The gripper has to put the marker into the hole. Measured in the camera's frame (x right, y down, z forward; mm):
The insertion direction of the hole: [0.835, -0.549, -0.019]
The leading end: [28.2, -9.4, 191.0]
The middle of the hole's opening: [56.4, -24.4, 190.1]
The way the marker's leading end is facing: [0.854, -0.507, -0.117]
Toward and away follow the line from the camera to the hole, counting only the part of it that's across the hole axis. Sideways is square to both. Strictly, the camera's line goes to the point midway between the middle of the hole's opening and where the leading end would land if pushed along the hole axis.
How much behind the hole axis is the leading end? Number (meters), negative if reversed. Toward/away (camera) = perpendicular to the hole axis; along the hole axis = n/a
0.0002
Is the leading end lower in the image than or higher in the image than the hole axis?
higher
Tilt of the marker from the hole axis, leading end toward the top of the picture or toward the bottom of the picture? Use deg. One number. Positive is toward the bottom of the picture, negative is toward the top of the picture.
3
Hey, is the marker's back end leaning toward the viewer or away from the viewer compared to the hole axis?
away
